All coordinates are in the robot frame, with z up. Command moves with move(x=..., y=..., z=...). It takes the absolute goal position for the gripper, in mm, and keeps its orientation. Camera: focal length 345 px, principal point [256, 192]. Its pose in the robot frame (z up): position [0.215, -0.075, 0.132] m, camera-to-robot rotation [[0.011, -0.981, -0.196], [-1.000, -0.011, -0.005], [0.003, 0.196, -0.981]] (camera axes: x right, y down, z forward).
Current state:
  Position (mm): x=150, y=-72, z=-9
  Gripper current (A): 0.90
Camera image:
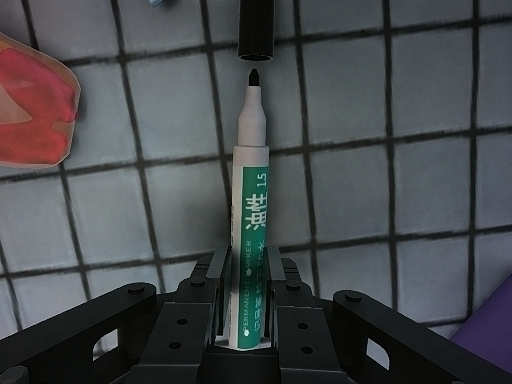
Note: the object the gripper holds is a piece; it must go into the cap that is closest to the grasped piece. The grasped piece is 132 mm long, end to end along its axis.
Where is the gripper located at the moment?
x=150, y=-72, z=-9
